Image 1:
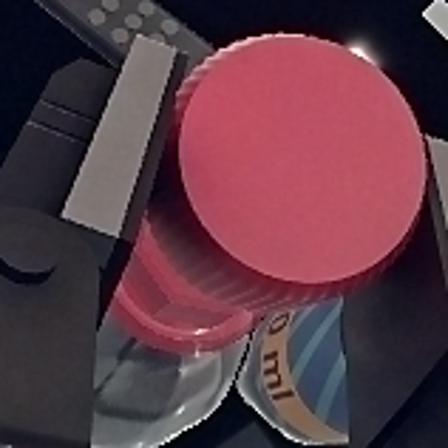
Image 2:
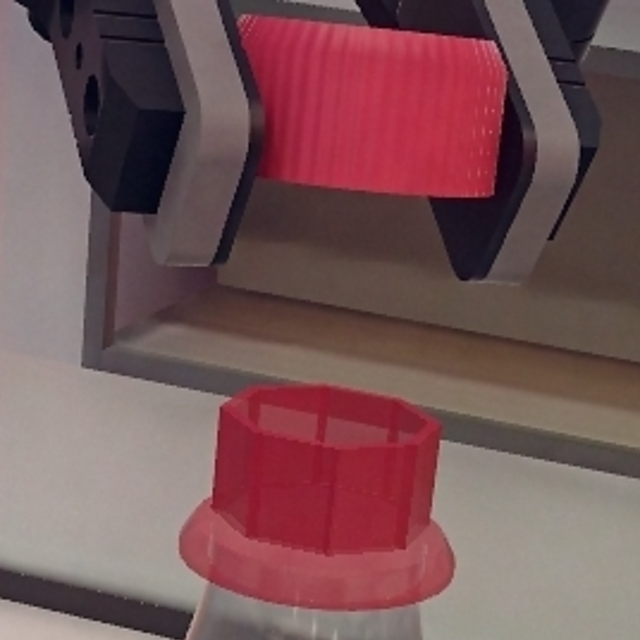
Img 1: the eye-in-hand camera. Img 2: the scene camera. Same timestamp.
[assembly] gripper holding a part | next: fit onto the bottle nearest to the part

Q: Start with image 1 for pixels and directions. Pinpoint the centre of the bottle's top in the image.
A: (214, 234)
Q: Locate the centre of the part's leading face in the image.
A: (266, 189)
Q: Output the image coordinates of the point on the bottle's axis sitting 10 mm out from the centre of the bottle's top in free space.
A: (233, 216)
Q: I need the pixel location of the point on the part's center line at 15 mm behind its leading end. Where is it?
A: (304, 157)
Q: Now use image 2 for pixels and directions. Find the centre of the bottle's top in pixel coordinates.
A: (331, 414)
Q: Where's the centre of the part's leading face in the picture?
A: (354, 179)
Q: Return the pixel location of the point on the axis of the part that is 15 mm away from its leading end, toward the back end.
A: (367, 37)
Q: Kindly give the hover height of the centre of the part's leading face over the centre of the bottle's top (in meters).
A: 0.026 m
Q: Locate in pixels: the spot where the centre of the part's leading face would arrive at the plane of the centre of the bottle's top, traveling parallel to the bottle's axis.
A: (330, 410)
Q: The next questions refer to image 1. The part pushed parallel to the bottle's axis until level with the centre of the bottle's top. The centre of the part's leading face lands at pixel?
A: (209, 243)
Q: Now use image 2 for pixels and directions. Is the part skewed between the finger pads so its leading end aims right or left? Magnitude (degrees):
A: Left, 0.2 degrees
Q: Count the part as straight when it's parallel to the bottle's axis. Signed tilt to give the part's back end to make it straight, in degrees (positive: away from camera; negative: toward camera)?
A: -6.2°
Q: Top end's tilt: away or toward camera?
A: away
